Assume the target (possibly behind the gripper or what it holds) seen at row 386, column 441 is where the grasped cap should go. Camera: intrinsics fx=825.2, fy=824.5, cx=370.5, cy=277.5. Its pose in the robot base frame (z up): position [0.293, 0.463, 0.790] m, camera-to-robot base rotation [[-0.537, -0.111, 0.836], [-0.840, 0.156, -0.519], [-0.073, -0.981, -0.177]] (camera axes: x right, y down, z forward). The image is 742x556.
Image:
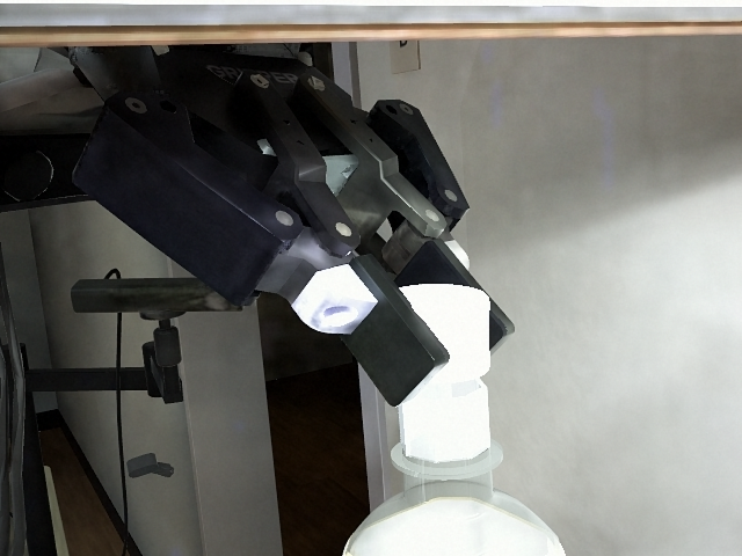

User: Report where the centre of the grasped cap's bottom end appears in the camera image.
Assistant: (434, 366)

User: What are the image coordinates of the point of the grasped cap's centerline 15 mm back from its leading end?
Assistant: (435, 316)

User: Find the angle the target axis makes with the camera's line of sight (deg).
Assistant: 72.0°

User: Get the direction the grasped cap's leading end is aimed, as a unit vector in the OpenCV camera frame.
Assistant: [0.00, 0.98, 0.19]

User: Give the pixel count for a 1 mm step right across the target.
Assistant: 3.5

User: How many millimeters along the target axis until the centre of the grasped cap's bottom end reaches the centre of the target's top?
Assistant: 5.7 mm

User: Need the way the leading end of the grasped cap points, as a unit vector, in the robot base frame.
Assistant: [0.05, 0.05, -1.00]

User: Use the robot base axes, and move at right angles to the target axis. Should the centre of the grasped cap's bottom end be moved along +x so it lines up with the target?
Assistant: no

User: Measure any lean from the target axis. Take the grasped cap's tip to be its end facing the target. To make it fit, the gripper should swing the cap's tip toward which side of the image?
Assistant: Right

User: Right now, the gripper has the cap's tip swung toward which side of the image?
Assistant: Left

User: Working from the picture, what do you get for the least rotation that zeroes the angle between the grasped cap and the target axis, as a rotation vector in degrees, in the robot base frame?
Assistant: [-3, 3, 0]

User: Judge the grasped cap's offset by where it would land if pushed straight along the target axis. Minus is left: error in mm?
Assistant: -1.5 mm

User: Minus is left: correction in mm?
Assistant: 1.5 mm

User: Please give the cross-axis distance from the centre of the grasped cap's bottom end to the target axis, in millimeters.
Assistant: 1.9 mm
